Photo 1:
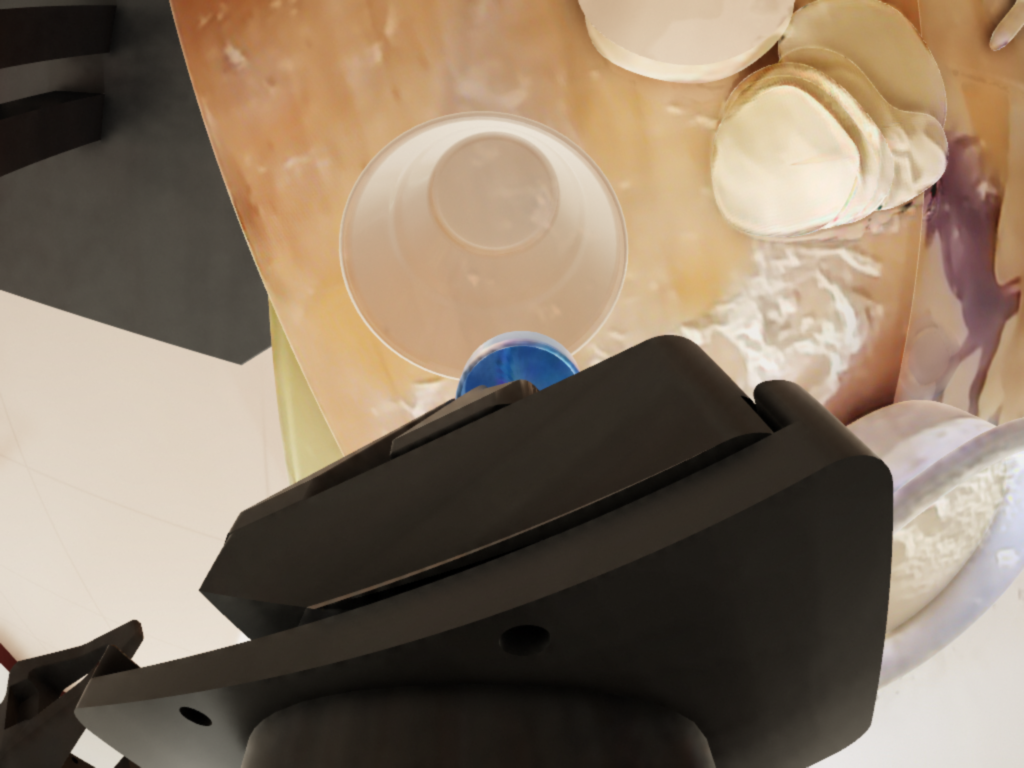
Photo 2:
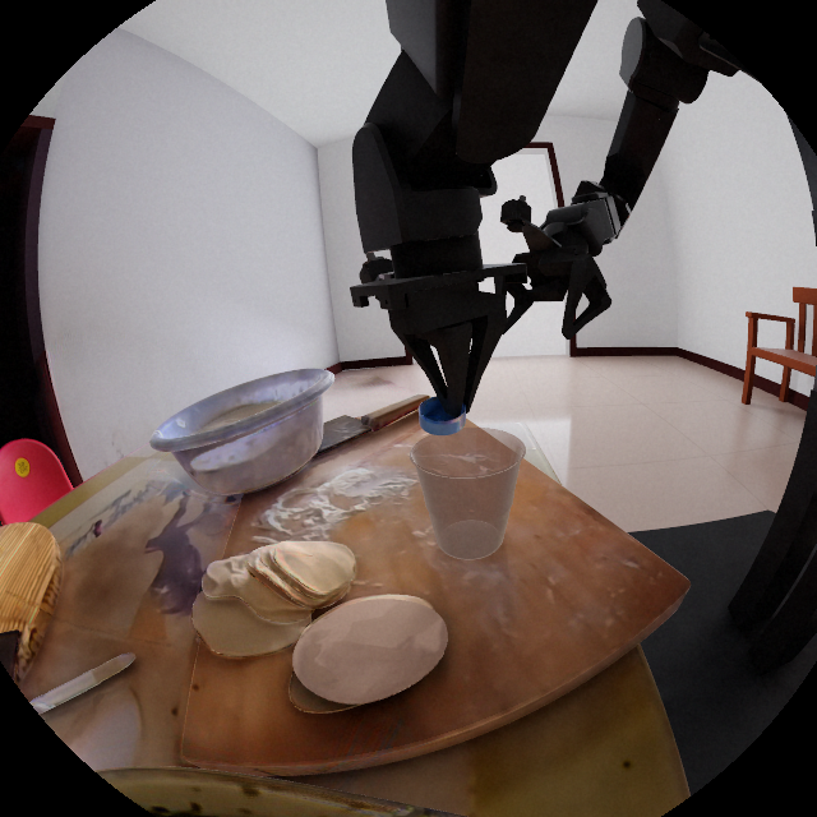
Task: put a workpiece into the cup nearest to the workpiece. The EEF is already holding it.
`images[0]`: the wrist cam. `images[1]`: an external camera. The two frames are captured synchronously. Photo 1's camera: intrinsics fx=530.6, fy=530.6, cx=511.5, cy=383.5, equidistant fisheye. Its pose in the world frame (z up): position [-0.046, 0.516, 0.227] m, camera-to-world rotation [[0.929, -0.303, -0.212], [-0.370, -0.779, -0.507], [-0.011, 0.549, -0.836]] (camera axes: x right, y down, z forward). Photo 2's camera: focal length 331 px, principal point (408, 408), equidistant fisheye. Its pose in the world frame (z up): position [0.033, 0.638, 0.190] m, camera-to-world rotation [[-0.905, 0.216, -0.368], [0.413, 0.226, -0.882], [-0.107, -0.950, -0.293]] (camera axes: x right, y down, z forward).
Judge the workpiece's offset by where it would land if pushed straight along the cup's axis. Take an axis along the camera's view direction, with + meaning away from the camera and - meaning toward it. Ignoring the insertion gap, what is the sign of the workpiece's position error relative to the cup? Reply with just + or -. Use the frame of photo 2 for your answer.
+
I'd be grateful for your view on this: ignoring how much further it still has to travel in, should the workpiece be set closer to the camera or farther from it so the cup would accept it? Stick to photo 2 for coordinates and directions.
closer
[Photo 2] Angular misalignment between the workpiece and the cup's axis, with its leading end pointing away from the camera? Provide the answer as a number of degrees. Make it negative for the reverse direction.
16
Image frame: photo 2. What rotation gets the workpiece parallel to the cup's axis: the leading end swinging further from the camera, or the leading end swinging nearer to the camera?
Nearer
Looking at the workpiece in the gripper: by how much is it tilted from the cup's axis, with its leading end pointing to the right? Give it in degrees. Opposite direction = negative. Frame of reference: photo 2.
-3
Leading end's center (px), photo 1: (521, 390)
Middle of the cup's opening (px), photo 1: (481, 259)
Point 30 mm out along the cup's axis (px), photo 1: (471, 310)
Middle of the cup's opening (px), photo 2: (467, 448)
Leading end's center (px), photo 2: (442, 422)
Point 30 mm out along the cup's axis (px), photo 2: (465, 403)
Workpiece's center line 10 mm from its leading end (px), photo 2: (442, 410)
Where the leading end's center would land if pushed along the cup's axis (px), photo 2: (443, 431)
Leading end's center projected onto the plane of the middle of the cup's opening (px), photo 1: (521, 377)
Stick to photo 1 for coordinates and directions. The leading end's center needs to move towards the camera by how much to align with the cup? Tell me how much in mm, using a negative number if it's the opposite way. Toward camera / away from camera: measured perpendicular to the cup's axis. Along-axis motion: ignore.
34.1
